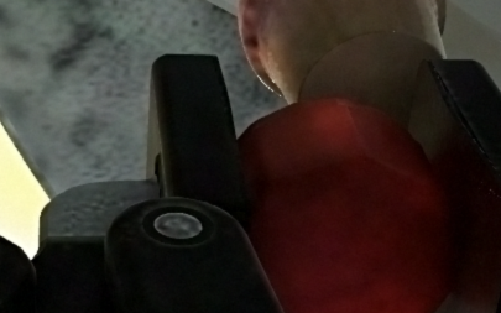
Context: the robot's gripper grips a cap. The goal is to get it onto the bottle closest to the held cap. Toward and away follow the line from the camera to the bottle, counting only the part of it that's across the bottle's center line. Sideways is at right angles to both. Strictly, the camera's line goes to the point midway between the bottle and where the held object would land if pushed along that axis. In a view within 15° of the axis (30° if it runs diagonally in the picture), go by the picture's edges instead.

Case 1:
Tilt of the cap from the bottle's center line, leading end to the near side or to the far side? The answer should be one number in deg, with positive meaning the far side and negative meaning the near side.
6.9
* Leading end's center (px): [318, 200]
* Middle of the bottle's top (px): [374, 98]
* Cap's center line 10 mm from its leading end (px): [333, 246]
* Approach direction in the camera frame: [-0.04, -0.56, 0.83]
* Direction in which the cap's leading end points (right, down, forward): [-0.01, -0.46, 0.89]
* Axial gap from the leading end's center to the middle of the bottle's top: 15.0 mm
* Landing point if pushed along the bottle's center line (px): [295, 125]
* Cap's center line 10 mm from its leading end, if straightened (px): [335, 256]
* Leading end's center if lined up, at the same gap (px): [403, 171]
